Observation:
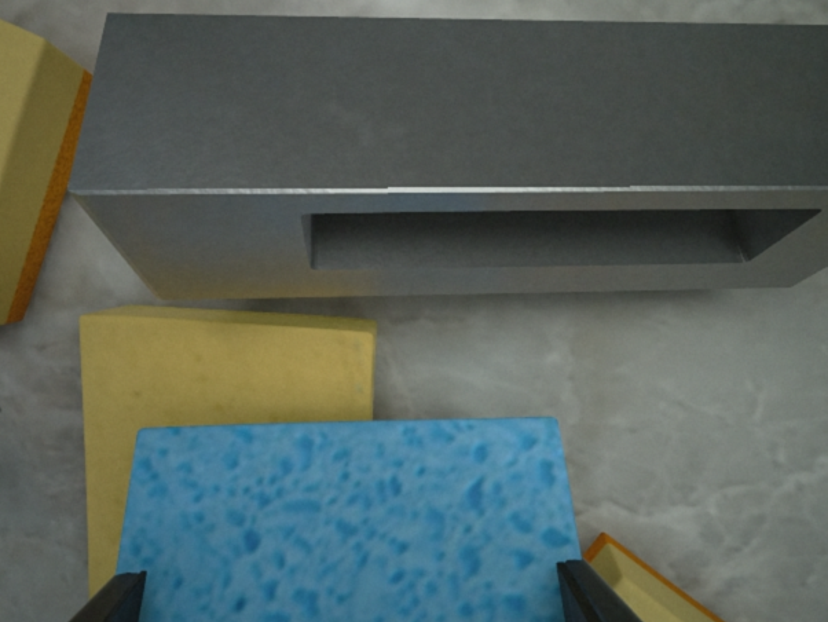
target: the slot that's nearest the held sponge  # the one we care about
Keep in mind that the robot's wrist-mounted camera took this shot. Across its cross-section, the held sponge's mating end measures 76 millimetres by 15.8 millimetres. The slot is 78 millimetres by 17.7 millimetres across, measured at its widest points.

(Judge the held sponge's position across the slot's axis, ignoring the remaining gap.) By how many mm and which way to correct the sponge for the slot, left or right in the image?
37.4 mm right
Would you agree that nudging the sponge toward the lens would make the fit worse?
No
